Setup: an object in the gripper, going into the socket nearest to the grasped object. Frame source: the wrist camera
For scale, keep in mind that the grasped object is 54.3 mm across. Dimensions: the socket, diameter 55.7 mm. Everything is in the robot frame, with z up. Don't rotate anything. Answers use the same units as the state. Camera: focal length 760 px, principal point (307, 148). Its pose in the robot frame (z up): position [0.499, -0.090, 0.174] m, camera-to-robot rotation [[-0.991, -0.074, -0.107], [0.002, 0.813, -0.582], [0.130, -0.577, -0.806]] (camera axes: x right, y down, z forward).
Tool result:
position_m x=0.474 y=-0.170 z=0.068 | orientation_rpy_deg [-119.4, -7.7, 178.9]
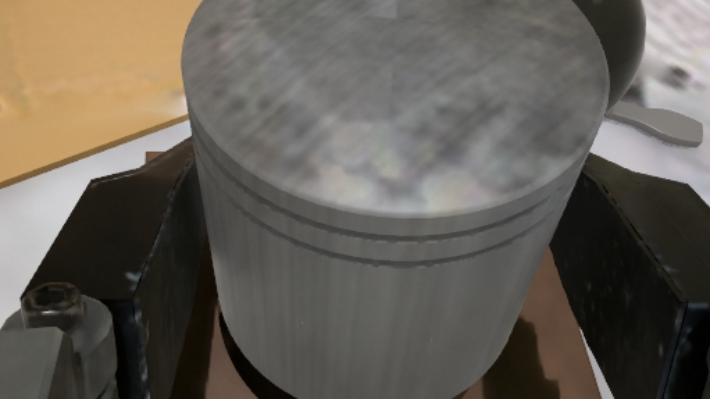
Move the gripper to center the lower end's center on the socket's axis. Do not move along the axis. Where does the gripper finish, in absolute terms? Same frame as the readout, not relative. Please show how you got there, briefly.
Now at x=0.474 y=-0.170 z=0.068
Move by x=-0.001 y=-0.003 z=0.000
x: 0.474 - 0.001 = 0.473
y: -0.170 - 0.003 = -0.173
z: 0.068 + 0.000 = 0.068
Answer: x=0.473 y=-0.173 z=0.068
